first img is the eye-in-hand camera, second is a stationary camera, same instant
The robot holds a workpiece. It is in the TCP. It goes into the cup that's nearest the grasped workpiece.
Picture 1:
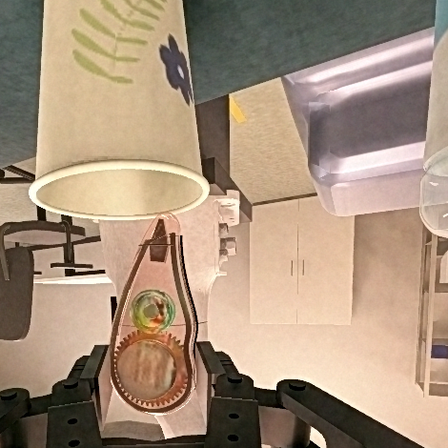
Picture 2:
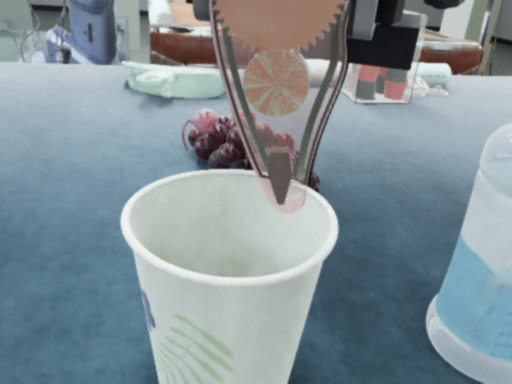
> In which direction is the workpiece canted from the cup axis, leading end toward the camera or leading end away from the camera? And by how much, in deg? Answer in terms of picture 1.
toward, 1°

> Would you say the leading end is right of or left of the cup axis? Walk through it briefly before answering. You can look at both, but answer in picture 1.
Leading end at (167, 213), cup at (124, 200)
Gap along the axis ≈ 6.3 mm
Pushed straight in, it lands at (167, 198)
Its miss has a component of 43.0 px right
Scale that way ≈ 2.33 px/mm
Offset = 43.0 / 2.33 = 18.5 mm
So: right
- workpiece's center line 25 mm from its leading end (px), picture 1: (163, 272)
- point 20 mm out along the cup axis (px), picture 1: (126, 248)
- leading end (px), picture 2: (288, 207)
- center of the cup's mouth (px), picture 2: (235, 212)
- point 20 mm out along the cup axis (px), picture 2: (238, 160)
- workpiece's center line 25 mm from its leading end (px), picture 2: (289, 136)
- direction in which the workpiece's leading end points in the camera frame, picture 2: [0.03, 0.90, 0.44]
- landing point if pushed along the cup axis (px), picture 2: (286, 223)

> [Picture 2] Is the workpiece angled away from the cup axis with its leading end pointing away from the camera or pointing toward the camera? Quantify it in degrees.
0°

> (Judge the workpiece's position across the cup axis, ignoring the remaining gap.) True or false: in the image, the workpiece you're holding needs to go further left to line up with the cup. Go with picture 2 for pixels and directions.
True
